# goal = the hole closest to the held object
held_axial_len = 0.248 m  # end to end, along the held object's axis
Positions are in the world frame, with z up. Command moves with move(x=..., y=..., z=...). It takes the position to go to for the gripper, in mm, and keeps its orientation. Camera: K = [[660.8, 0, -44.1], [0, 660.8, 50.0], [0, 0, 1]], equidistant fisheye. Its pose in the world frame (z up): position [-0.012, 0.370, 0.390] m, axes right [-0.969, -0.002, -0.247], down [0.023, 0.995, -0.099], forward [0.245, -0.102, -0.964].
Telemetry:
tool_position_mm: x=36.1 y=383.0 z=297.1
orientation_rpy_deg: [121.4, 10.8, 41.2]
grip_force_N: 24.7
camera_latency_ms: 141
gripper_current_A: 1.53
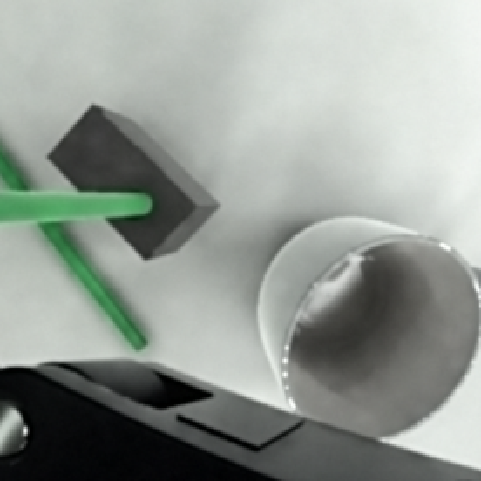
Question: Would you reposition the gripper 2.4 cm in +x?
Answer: move(x=60.1, y=383.0, z=297.1)
